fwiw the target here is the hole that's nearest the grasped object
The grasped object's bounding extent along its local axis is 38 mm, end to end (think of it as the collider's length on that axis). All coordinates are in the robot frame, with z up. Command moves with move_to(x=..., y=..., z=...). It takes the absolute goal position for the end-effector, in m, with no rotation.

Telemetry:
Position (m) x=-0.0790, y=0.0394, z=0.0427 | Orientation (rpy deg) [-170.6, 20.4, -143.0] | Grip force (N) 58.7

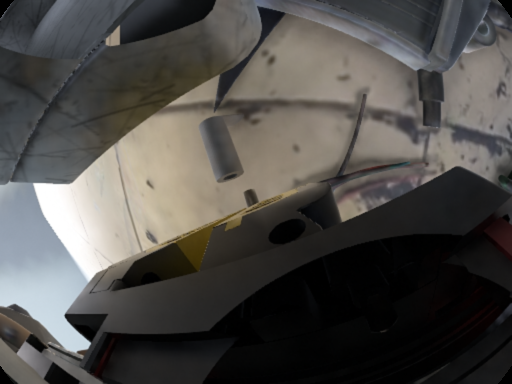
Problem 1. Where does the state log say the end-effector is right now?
x=-0.0790, y=0.0394, z=0.0427
